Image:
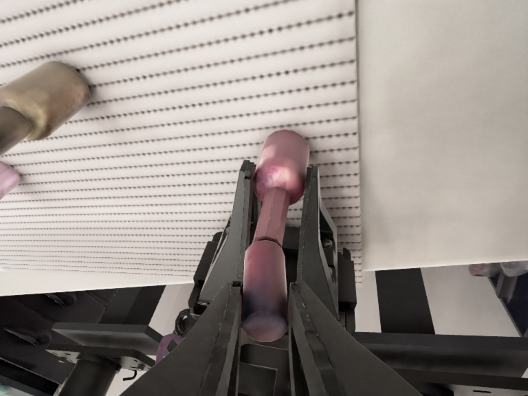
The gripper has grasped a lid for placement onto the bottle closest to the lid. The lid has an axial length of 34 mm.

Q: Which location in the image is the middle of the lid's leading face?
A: (264, 255)
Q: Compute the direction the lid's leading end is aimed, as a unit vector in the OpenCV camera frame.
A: [0.00, -0.47, 0.88]
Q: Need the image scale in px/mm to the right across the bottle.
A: 2.4
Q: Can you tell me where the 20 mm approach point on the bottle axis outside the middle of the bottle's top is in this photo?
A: (258, 289)
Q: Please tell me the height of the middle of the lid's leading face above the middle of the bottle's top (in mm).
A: 5
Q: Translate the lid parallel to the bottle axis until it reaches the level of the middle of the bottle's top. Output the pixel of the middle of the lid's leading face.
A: (266, 245)
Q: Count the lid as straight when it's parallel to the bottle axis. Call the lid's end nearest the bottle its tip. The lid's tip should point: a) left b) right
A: b
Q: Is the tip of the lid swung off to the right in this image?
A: No.
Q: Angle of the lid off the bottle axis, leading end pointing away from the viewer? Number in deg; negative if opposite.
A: 19
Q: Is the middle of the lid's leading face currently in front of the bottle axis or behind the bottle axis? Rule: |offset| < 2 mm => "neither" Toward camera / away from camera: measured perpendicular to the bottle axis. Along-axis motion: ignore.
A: neither
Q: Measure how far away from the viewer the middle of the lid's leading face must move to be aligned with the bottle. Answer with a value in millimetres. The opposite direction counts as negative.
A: 0
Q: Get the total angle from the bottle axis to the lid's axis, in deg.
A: 20
